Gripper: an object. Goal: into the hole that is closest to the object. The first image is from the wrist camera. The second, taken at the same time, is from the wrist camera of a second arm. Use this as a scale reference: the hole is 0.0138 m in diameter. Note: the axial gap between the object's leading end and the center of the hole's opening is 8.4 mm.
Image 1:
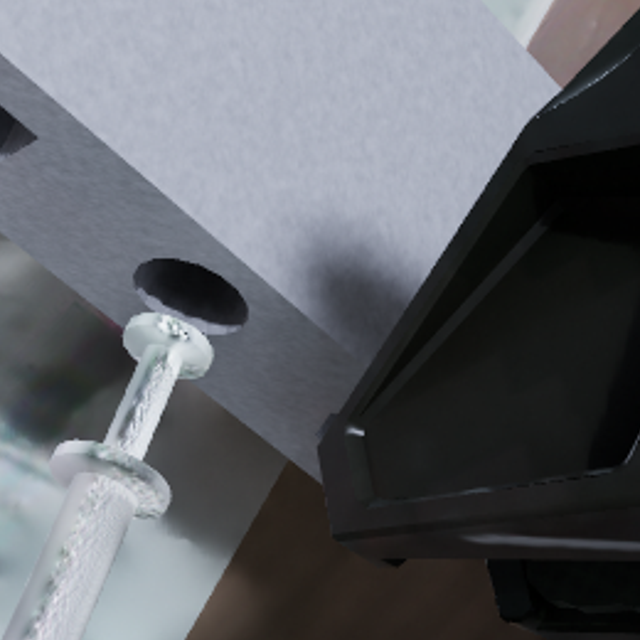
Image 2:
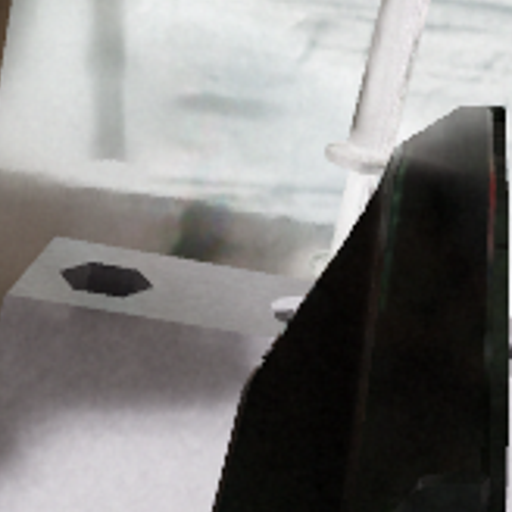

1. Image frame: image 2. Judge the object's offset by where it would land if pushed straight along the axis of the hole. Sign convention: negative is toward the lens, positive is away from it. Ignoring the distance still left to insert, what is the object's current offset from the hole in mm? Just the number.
-3.3
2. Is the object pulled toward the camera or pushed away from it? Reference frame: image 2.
pulled
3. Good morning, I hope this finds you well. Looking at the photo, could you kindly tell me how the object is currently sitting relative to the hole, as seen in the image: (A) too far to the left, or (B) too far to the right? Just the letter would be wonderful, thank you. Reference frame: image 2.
B
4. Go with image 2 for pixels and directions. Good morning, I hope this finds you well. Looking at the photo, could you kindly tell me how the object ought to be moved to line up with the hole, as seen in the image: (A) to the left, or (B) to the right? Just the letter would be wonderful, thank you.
A
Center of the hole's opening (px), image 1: (190, 297)
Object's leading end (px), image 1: (170, 341)
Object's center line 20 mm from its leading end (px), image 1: (102, 497)
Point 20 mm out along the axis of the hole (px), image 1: (126, 444)
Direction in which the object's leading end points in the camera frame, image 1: [0.36, -0.83, 0.43]
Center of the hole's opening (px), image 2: (315, 314)
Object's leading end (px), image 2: (340, 272)
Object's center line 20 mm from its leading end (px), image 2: (370, 145)
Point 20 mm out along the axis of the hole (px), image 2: (344, 190)
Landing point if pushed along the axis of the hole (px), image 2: (327, 325)
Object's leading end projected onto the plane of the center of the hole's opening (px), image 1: (196, 280)
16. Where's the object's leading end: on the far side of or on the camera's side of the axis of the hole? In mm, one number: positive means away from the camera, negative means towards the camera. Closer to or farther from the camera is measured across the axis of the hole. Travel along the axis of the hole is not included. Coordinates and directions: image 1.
-3.9
